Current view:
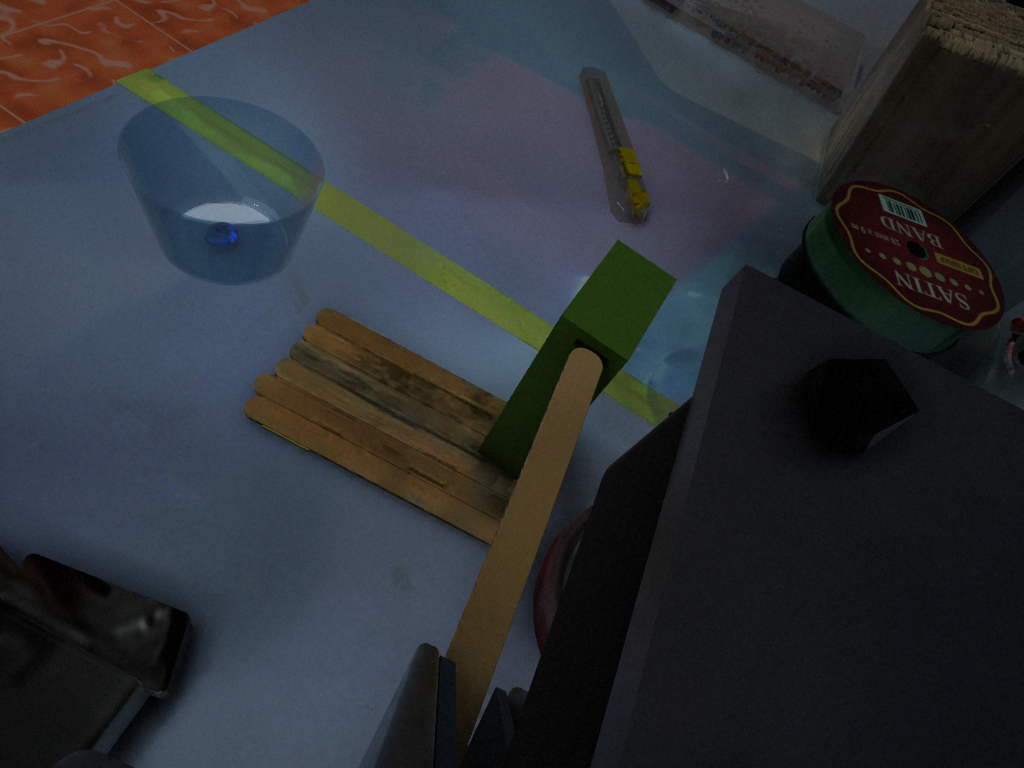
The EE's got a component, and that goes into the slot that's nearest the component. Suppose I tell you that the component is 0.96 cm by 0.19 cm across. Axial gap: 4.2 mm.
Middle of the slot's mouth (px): [591, 352]
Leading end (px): [589, 352]
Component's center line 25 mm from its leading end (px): [561, 424]
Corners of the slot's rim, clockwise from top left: [577, 338], [610, 360], [605, 366], [572, 344]
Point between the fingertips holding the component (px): [448, 729]
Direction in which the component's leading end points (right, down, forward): [0.34, -0.73, 0.59]
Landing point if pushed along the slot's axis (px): [595, 343]

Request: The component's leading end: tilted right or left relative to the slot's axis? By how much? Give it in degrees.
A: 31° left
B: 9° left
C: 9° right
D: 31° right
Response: B

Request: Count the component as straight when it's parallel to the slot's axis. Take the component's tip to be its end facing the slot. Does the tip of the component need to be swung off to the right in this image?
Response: Yes.

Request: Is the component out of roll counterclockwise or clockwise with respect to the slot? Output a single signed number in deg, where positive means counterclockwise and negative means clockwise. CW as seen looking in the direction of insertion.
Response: -1

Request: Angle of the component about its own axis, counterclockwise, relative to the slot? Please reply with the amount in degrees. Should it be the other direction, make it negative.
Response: -1

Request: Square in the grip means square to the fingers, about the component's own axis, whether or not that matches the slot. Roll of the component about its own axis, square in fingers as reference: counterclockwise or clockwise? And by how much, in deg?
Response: 2° clockwise

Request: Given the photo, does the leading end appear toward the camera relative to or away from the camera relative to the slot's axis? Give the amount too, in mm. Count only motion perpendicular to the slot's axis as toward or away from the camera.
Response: 4.1 mm toward

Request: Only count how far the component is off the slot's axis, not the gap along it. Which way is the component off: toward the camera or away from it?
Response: Toward the camera, 4.1 mm.
